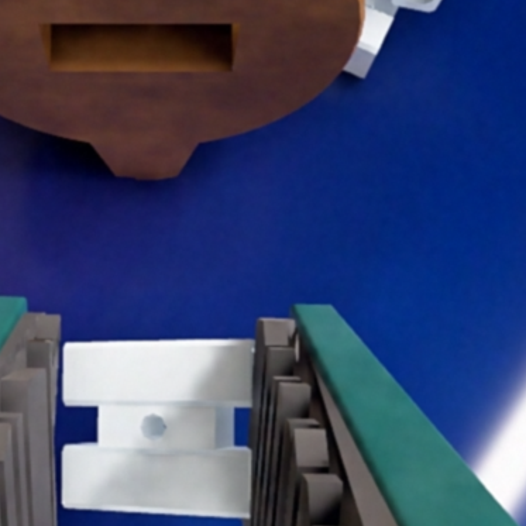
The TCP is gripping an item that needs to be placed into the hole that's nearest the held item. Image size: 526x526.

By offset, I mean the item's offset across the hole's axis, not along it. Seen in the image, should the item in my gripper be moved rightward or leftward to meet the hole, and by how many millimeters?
Leftward, 3 mm
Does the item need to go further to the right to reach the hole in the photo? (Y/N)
N
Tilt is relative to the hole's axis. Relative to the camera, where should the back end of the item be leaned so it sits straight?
Toward the camera
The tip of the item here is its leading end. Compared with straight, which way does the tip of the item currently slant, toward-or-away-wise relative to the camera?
Toward the camera
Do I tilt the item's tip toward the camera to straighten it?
No.
